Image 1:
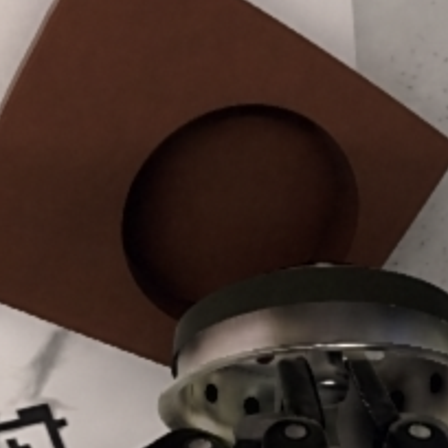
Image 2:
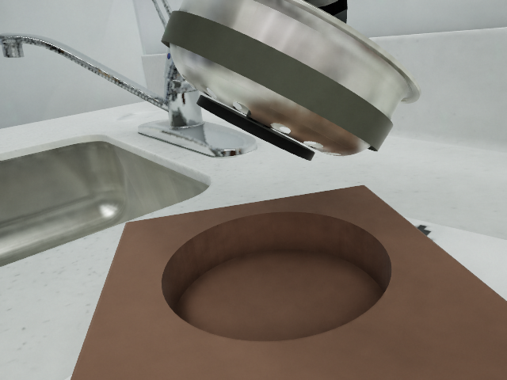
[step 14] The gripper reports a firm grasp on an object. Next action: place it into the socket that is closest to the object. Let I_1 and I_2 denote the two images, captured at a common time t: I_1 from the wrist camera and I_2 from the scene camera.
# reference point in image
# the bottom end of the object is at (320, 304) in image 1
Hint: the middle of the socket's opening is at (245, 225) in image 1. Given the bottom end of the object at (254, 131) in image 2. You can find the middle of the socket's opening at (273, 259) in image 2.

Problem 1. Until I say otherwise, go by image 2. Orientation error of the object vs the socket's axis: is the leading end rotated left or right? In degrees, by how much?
32° left

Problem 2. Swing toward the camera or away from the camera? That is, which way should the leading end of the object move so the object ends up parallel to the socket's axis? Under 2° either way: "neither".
away

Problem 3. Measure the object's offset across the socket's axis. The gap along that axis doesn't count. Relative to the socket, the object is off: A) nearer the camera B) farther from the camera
B
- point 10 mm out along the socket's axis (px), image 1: (254, 239)
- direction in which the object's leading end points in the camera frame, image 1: [0.04, -0.87, 0.49]
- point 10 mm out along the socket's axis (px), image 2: (271, 234)
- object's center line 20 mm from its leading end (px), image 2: (281, 75)
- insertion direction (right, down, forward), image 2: [0.10, 0.92, 0.37]
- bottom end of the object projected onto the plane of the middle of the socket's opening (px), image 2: (266, 246)
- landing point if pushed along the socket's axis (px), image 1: (271, 235)

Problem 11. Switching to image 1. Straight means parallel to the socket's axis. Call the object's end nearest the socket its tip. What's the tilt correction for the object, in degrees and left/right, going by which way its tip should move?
13° left
